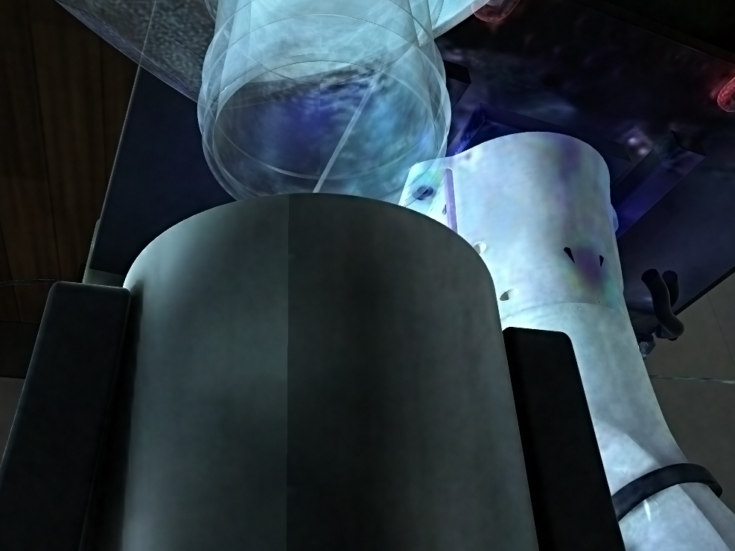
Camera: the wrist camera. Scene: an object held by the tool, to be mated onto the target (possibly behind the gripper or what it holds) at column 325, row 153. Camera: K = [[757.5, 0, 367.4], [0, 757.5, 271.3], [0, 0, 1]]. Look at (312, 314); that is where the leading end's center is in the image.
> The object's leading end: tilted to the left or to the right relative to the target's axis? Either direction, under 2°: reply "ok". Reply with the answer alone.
ok
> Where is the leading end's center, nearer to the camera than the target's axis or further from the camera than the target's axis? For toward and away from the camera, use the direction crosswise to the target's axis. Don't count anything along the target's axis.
nearer
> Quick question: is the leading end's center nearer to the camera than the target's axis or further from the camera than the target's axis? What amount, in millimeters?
nearer, 1.2 mm
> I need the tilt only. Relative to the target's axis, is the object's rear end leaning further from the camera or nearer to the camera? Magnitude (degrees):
nearer, 1°
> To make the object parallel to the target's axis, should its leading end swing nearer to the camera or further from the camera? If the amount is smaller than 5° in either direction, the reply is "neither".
neither
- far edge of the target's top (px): (324, 232)
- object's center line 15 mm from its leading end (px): (313, 431)
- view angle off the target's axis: 44°
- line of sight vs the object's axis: 55°
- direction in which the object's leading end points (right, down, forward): [-0.05, -0.79, 0.62]
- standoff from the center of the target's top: 28.5 mm
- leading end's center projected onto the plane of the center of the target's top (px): (313, 146)
